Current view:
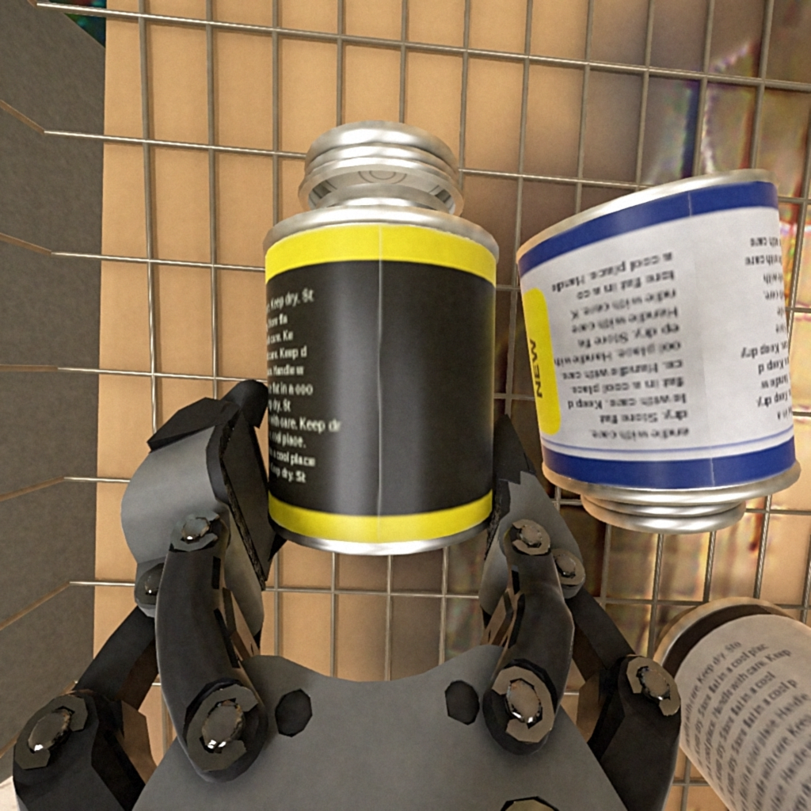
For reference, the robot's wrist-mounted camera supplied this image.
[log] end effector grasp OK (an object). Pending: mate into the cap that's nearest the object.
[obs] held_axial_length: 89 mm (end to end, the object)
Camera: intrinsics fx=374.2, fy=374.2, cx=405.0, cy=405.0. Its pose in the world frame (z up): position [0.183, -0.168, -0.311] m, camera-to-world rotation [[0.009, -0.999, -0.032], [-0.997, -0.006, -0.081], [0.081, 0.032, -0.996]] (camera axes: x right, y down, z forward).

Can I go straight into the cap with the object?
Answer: Yes. It's lined up and straight, so push it straight in.

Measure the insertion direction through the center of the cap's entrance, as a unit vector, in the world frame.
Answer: [1.00, 0.00, 0.05]

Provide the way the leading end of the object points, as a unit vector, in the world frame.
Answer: [1.00, 0.01, 0.02]

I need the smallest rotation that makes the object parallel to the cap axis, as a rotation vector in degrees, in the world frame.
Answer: [0, -2, 0]

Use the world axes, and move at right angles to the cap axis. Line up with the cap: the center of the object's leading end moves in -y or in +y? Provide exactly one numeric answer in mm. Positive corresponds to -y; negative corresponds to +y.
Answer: -0.2

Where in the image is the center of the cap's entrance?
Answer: (382, 209)

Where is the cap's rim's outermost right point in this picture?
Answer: (454, 212)

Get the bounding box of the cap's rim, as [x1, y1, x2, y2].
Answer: [307, 169, 455, 236]

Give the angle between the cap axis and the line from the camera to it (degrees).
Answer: 67°

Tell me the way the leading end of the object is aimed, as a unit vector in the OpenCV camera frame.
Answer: [0.00, -1.00, -0.05]

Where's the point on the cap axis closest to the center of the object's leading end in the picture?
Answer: (382, 218)

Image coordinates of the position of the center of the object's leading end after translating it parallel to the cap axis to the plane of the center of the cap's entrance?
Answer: (383, 209)
